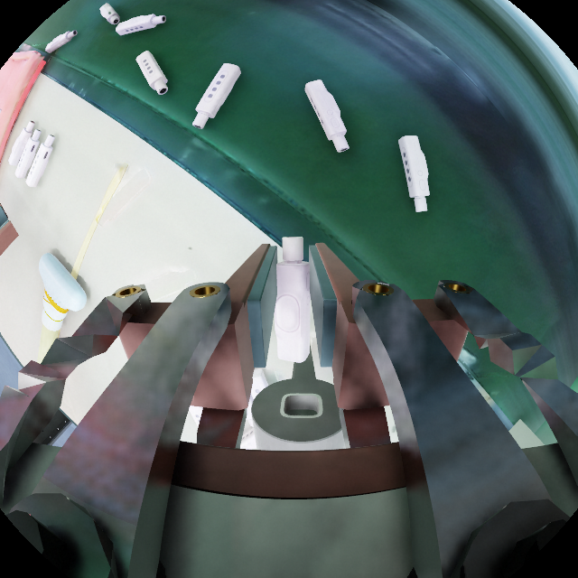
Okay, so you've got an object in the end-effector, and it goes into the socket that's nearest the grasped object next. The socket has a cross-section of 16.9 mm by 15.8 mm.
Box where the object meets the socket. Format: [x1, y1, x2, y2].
[170, 260, 390, 480]
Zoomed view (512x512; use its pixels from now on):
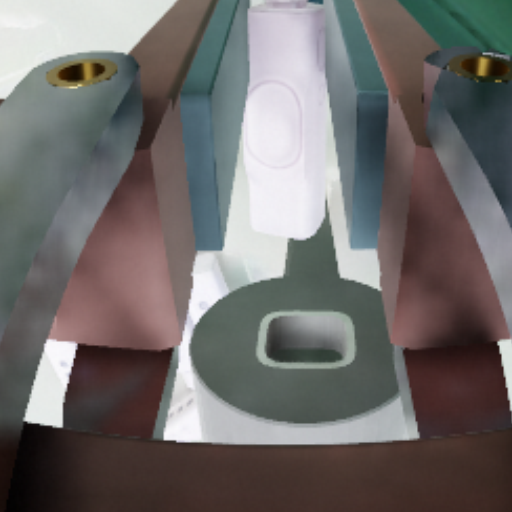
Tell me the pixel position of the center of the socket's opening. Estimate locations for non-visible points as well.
[306, 338]
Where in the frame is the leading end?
[288, 223]
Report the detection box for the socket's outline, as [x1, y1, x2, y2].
[265, 315, 347, 363]
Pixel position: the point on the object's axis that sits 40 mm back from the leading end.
[286, 35]
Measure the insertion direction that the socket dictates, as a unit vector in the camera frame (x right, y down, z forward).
[0.02, 0.97, 0.25]
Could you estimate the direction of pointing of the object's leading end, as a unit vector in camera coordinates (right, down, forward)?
[0.02, 0.97, 0.25]
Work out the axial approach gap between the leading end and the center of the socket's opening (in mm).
21.1 mm
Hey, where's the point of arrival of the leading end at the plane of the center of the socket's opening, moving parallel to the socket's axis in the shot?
[289, 302]
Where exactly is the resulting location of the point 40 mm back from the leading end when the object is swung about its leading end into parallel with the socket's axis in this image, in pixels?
[284, 35]
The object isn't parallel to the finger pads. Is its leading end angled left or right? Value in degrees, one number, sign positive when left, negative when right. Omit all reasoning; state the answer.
0
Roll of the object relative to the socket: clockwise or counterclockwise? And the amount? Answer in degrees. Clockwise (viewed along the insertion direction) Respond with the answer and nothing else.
Clockwise, 18°
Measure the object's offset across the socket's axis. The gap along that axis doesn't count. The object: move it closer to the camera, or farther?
Closer
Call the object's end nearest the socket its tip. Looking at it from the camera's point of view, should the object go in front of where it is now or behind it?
front
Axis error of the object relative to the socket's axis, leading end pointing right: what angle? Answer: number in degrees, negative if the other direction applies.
0
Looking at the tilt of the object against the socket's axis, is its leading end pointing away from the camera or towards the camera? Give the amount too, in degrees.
Away, 1°
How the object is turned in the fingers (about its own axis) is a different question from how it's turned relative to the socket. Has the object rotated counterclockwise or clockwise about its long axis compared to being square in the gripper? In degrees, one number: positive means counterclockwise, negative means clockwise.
-20
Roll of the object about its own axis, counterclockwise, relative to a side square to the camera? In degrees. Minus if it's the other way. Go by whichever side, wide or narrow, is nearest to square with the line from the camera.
-21
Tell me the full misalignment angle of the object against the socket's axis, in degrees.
1°
